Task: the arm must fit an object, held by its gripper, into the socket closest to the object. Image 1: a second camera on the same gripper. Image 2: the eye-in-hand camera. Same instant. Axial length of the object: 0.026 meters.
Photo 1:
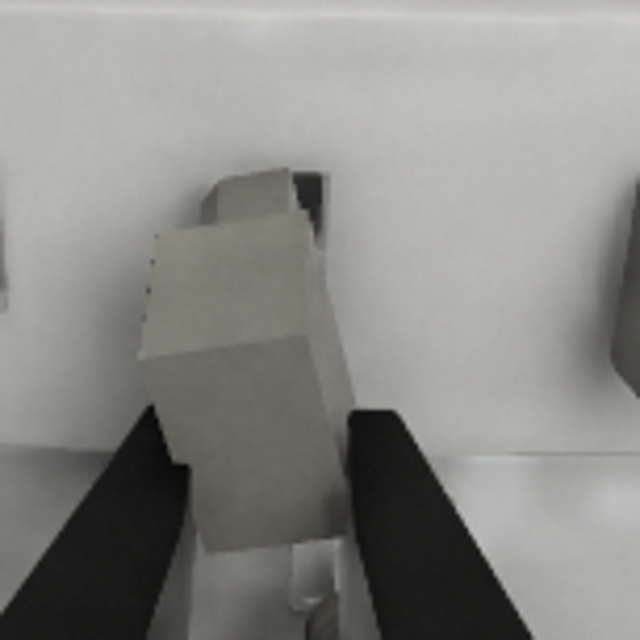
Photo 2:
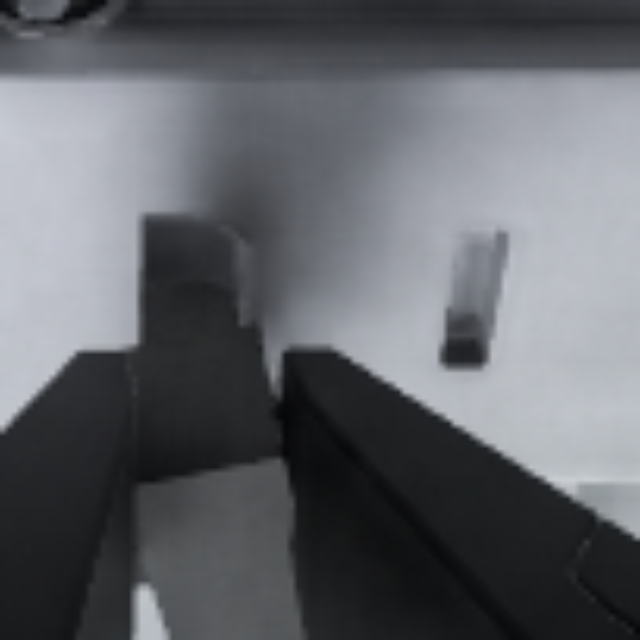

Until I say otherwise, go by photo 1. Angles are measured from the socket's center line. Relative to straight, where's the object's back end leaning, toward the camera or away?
It's leaning away from the camera.
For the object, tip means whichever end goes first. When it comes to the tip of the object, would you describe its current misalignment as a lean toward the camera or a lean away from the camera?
Toward
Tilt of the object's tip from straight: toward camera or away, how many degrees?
Toward, 2°
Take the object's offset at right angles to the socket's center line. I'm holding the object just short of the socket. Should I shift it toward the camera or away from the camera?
I should shift it away from the camera.
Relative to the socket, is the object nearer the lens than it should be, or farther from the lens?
Nearer
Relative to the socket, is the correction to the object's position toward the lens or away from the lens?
Away from the lens
